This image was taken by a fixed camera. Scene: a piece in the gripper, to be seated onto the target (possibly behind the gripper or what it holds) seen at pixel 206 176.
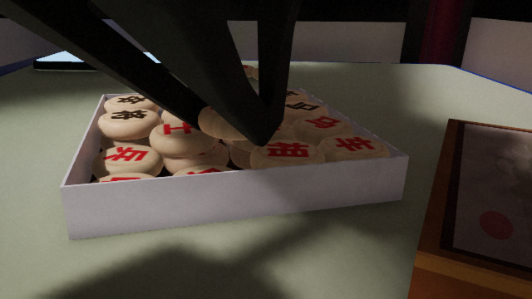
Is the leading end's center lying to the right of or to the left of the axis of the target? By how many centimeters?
1.07 cm right
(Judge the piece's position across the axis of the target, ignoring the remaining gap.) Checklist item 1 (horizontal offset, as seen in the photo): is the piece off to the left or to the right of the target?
Right
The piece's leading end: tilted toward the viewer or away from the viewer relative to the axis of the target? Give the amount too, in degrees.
1 deg toward
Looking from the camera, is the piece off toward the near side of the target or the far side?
Far side
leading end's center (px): [235, 130]
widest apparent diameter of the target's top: 73 px
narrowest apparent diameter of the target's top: 31 px
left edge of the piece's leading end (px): [200, 130]
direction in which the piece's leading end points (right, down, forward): [-0.04, 0.94, 0.34]
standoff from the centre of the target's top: 1.33 cm
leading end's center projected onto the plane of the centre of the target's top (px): [236, 164]
